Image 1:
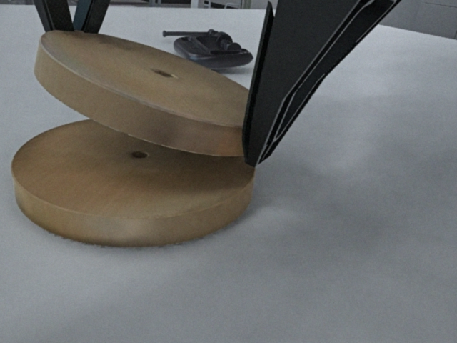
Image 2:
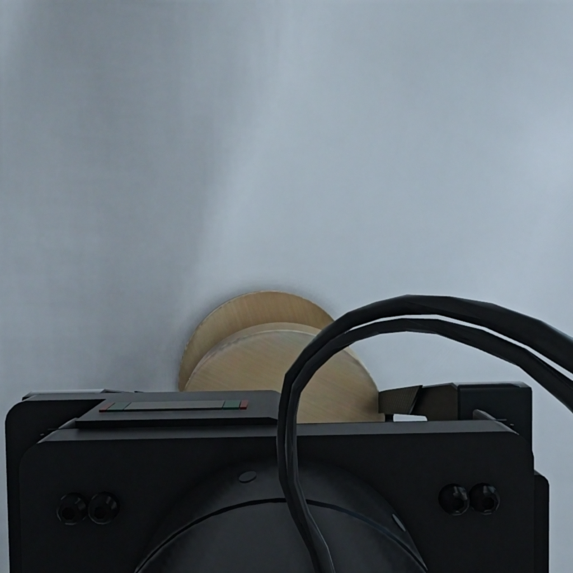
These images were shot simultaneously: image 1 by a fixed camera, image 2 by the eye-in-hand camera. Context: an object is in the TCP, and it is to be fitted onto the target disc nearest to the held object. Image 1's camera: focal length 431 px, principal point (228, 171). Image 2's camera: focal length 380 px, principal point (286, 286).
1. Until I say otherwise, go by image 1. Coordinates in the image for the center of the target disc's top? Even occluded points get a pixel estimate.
(140, 154)

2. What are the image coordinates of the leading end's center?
(158, 100)

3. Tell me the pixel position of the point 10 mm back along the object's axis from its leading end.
(165, 76)

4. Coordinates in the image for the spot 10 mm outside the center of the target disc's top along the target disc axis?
(140, 130)

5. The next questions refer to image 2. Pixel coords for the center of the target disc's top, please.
(270, 380)

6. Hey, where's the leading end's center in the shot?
(280, 416)

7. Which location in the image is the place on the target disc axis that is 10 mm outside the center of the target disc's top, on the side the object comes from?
(274, 385)

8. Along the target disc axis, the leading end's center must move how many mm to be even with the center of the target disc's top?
18.8 mm

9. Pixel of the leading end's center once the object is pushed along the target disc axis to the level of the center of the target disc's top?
(273, 403)

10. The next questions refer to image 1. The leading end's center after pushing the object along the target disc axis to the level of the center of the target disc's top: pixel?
(157, 144)

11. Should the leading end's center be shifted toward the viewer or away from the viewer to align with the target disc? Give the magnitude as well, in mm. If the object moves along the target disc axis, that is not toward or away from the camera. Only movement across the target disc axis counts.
toward, 9.8 mm

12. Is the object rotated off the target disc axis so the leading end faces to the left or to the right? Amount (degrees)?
left, 15°

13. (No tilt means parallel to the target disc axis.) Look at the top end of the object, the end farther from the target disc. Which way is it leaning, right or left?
Right

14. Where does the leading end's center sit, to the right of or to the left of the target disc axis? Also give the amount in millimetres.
right, 6.6 mm

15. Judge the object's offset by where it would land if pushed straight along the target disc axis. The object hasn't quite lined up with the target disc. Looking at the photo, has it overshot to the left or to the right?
It has overshot to the right.
